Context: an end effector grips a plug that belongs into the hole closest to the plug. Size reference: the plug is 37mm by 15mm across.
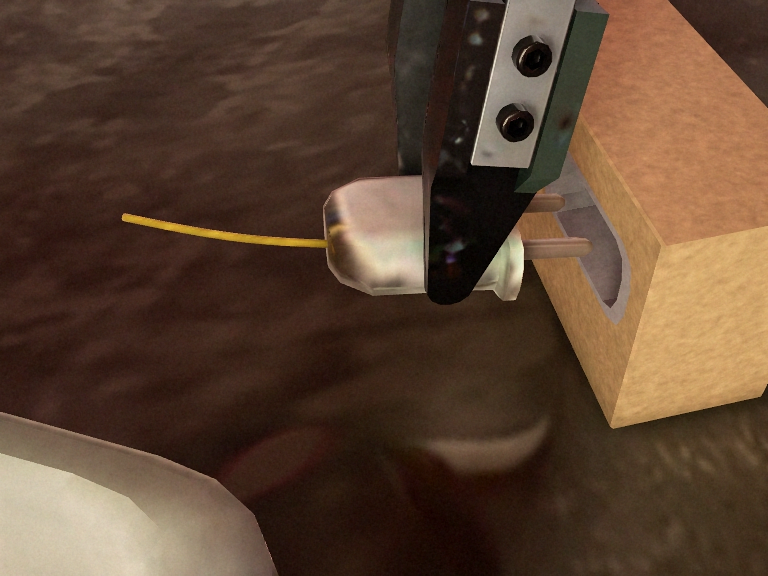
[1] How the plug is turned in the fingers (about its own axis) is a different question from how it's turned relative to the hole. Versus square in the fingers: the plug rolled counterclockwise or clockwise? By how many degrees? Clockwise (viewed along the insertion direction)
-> 1° counterclockwise
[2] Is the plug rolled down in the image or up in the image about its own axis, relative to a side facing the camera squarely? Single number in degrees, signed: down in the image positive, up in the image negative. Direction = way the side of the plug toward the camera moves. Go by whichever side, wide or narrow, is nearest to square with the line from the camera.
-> 33
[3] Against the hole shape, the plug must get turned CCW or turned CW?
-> CW
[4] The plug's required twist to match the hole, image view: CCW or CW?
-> CW
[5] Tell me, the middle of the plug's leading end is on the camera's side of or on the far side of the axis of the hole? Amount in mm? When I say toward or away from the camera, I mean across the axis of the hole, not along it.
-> 14.4 mm to the camera's side
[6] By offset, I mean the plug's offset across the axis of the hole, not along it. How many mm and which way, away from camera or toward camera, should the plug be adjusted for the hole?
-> 14.4 mm away from the camera.
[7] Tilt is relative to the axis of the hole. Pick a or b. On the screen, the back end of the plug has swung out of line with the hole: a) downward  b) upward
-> b
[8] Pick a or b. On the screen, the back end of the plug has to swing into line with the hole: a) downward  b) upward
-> a
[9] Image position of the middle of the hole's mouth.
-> [582, 224]
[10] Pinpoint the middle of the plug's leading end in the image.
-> [576, 223]
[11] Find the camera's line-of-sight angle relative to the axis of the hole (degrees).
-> 70
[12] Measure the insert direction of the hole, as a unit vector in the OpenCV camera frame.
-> [0.98, -0.19, 0.09]
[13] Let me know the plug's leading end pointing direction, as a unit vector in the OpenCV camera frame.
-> [0.99, -0.06, 0.12]
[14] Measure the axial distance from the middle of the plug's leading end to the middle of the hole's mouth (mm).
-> 6.5
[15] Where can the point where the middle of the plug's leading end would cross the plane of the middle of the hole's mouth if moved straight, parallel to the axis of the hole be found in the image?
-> [606, 217]
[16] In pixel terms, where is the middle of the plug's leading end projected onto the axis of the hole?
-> [555, 230]
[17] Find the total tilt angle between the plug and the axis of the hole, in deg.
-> 8
